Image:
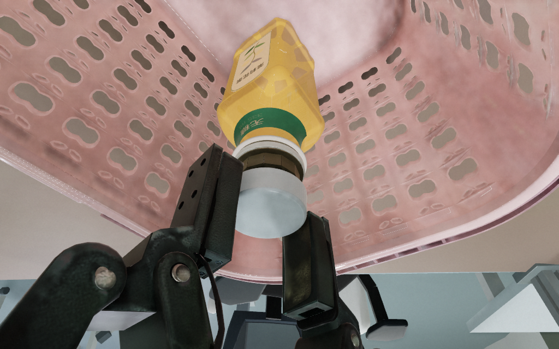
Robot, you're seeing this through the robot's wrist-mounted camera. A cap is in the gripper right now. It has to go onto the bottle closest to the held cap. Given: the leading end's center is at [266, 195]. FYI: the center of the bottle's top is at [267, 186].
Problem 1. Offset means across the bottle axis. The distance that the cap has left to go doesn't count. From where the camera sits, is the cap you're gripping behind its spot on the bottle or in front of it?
In front

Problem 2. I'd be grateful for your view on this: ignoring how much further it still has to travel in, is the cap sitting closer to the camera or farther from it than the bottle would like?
closer

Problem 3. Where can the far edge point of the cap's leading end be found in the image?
[265, 219]

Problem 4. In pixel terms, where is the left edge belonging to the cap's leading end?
[226, 193]

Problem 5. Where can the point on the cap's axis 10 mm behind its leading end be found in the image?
[265, 212]

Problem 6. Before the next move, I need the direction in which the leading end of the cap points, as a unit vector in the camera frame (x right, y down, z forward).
[0.01, -0.71, 0.70]

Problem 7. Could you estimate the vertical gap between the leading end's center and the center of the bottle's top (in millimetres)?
8.8 mm

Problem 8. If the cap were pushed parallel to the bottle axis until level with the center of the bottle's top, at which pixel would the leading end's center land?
[267, 182]

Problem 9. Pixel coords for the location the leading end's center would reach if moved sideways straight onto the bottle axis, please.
[266, 199]
